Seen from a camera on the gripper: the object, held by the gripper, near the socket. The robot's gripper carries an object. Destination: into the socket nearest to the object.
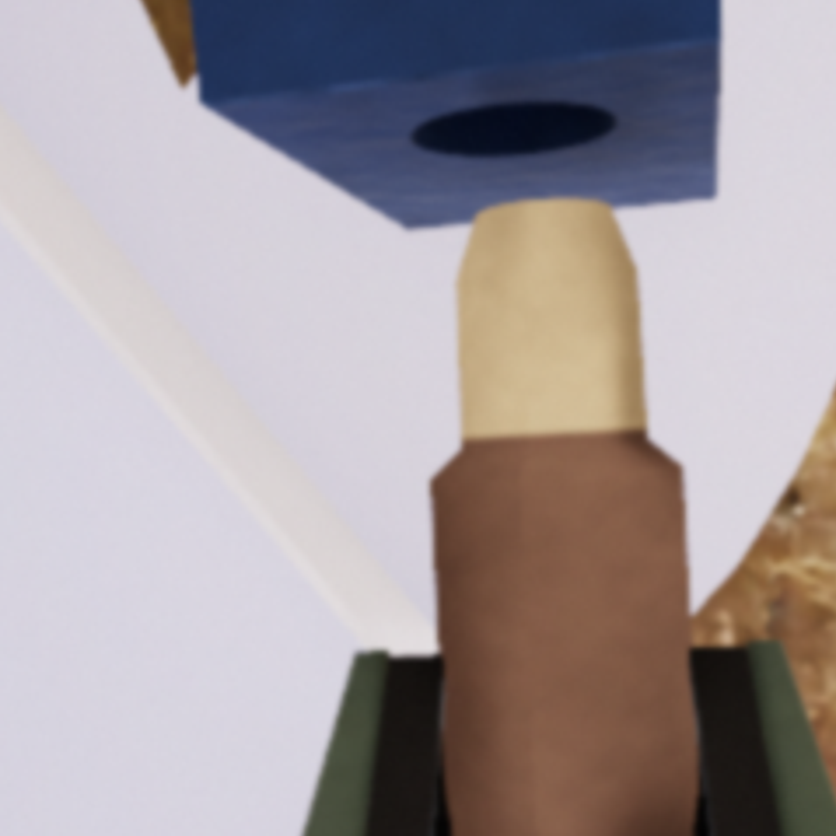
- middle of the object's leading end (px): [542, 205]
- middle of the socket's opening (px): [513, 131]
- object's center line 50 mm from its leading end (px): [561, 584]
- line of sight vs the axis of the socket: 76°
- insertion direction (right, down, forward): [-0.07, -0.99, -0.12]
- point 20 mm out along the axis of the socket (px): [523, 280]
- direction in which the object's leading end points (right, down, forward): [-0.06, -0.99, -0.10]
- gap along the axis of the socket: 11.7 mm
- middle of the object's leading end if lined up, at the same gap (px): [519, 219]
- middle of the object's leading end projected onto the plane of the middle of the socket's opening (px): [536, 113]
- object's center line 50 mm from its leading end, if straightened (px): [566, 583]

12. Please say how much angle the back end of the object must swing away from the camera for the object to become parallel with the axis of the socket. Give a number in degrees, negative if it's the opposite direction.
1

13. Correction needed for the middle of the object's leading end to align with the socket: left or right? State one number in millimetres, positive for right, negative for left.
-3.3

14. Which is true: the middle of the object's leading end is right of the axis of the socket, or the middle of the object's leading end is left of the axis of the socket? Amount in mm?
right, 3.3 mm

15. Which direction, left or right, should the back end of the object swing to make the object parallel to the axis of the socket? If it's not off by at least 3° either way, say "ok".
ok

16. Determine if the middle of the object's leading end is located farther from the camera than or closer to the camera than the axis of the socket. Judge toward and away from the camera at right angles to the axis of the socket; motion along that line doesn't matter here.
closer
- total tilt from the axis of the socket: 1°
